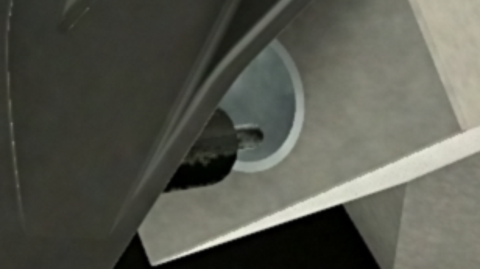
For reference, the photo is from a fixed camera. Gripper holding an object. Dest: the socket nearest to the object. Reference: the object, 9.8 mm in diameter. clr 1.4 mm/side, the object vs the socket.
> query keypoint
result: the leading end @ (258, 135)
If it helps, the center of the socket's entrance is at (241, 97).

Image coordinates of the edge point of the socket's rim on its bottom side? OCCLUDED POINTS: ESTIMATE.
(258, 160)

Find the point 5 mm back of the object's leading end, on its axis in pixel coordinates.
(228, 139)

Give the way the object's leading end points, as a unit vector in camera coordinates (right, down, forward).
[0.62, -0.08, 0.78]

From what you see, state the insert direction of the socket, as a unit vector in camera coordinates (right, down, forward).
[0.64, -0.17, 0.75]

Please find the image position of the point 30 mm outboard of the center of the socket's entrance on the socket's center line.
(34, 150)

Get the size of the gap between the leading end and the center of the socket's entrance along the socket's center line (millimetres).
0.3 mm

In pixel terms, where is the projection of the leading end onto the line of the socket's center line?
(240, 97)

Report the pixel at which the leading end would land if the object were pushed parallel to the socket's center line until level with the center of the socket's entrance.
(260, 134)

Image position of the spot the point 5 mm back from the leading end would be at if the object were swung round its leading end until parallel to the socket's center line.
(227, 143)

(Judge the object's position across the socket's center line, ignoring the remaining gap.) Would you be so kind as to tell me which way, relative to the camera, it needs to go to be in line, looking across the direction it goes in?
Away from the camera

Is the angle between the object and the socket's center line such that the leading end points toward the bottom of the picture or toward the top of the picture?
Down

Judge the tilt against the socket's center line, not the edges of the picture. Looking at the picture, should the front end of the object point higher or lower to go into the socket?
higher

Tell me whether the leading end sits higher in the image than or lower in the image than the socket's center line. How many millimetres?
Lower, 3.9 mm

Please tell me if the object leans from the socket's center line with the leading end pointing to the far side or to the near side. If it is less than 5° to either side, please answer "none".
none

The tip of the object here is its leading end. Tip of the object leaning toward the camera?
No
